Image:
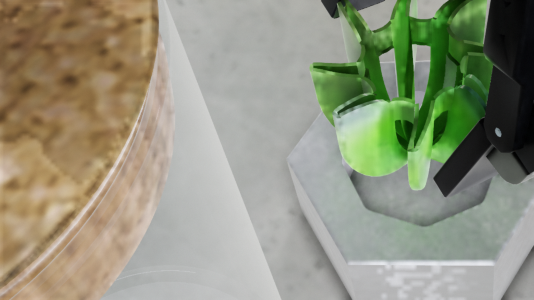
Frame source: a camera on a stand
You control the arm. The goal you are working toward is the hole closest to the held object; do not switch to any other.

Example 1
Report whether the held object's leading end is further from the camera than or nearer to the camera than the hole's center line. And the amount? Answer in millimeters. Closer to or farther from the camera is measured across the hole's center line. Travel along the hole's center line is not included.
2.0 mm nearer

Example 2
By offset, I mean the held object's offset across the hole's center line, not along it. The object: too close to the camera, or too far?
Too close

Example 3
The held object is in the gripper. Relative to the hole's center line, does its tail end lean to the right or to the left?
Right

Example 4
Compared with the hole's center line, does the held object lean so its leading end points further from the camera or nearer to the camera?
Nearer

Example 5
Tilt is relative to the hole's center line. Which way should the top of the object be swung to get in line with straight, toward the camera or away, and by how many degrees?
Toward the camera, 2°

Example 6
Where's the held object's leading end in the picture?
[414, 148]

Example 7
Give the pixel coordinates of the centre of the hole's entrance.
[420, 156]

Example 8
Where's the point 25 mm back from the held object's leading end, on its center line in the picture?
[413, 104]

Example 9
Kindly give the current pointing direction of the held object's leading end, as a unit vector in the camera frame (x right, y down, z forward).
[0.14, 0.54, 0.83]

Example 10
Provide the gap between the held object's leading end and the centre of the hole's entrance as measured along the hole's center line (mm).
8.6

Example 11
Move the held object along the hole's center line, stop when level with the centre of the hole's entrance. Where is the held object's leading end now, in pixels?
[416, 161]
